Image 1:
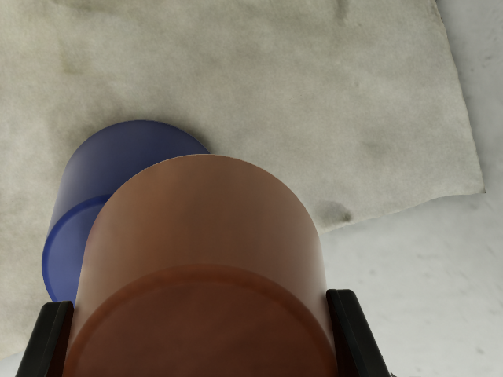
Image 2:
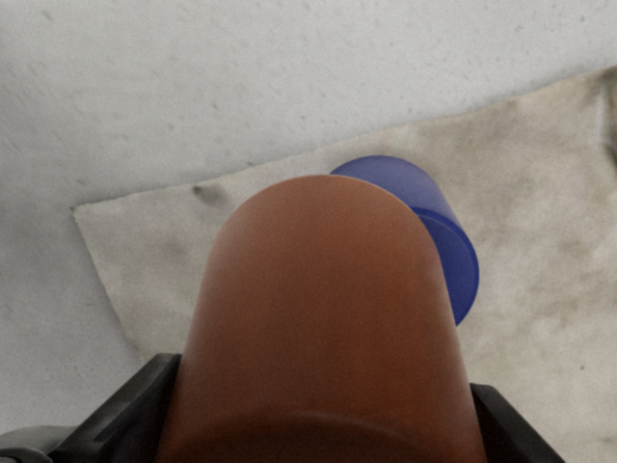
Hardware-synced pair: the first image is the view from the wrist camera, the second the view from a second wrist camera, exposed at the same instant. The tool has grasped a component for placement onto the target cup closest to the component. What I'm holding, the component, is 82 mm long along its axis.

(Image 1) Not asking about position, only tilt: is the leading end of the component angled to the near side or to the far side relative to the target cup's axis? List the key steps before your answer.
If it were straight, the component would be seen about 24° from end-on
It's seen about 18° from end-on
Its tail end leans 24 - 18 = 6° to the near side, so its leading end points to the far side
Answer: far side
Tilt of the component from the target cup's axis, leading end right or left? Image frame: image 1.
right
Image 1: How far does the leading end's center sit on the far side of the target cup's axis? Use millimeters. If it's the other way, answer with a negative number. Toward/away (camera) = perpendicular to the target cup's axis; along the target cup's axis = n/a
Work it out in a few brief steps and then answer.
Image 1: leading end at (205, 270), target cup at (121, 271)
Image 2: leading end at (322, 287), target cup at (403, 283)
Let g be the gap along the axis, d the offset away from image 1's camera, and s the offset to the right in image 1
s ≈ 27.3 mm
In image 1 it looks -7.7 mm out along the axis: 0.42 g + 0.89 d - 0.15 s = -7.7
In image 2 it looks -10.1 mm out along the axis: 0.41 g - 0.66 d - 0.63 s = -10.1
Solving: g = 6.1 mm, d = -6.9 mm
Answer: -6.9
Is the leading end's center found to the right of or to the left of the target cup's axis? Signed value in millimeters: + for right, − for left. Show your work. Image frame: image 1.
Leading end at (205, 270), target cup at (121, 271)
Gap along the axis ≈ 6.2 mm
Pushed straight on, it lands at (205, 263)
Its miss has a component of 81.2 px right
Scale that way ≈ 2.97 px/mm
Offset = 81.2 / 2.97 = 27.3 mm
Answer: 27.3
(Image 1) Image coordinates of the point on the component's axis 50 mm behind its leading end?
(203, 333)
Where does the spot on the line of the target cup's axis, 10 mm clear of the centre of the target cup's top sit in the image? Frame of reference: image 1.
(117, 283)
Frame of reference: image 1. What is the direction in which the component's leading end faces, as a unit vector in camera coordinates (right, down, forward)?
[-0.07, -0.17, 0.98]
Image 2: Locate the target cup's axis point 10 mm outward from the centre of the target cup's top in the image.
(409, 295)
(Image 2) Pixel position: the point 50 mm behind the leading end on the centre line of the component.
(320, 396)
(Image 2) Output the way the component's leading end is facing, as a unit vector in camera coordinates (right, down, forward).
[0.04, -0.35, 0.94]
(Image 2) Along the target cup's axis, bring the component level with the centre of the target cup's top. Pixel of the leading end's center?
(322, 280)
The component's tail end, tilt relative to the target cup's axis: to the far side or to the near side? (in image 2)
far side
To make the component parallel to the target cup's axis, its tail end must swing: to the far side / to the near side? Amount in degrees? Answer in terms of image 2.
near side, 6 deg
